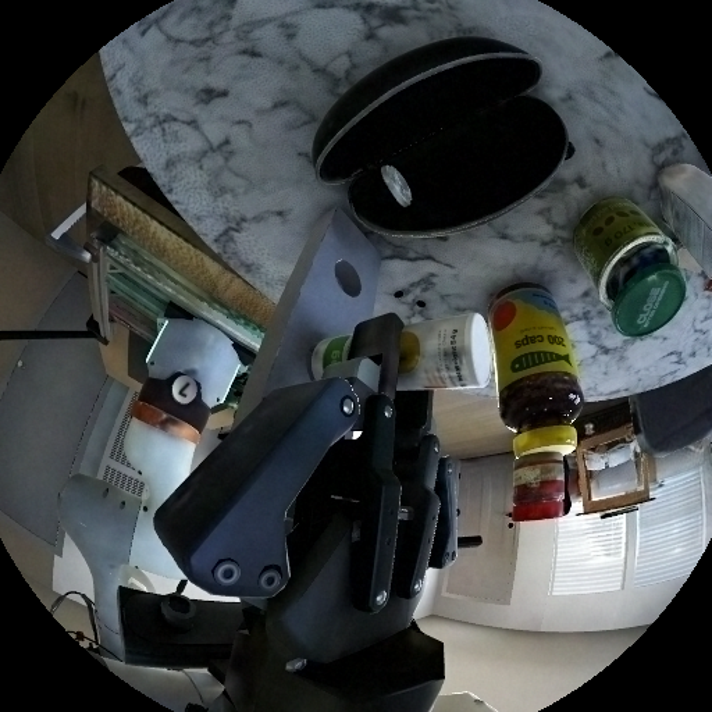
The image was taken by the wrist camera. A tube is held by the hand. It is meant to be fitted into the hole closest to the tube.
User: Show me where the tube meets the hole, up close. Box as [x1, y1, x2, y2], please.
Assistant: [300, 220, 560, 480]
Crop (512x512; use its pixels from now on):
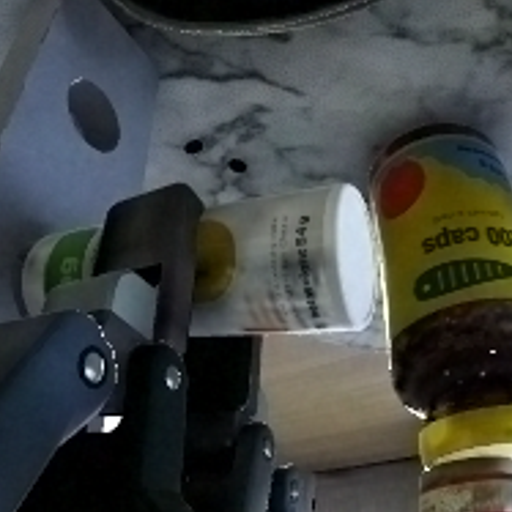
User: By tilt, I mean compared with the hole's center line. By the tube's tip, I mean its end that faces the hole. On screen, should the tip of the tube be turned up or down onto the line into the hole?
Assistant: down
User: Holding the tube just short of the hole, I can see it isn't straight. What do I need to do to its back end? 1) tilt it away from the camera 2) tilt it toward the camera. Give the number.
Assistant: 1
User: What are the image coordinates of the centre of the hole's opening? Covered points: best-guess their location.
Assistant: (50, 289)
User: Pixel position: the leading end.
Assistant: (61, 285)
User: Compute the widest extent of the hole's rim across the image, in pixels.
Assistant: 103
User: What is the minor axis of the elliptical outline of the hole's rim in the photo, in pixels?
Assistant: 70
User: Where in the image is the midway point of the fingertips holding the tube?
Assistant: (191, 241)
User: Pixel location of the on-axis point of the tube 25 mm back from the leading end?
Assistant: (130, 278)
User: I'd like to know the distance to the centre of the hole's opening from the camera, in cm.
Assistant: 15.6 cm
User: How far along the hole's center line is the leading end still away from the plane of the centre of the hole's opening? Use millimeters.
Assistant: 5.9 mm
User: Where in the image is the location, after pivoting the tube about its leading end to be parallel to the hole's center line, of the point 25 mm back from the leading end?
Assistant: (133, 264)
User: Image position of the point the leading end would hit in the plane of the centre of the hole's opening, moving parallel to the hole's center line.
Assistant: (46, 289)
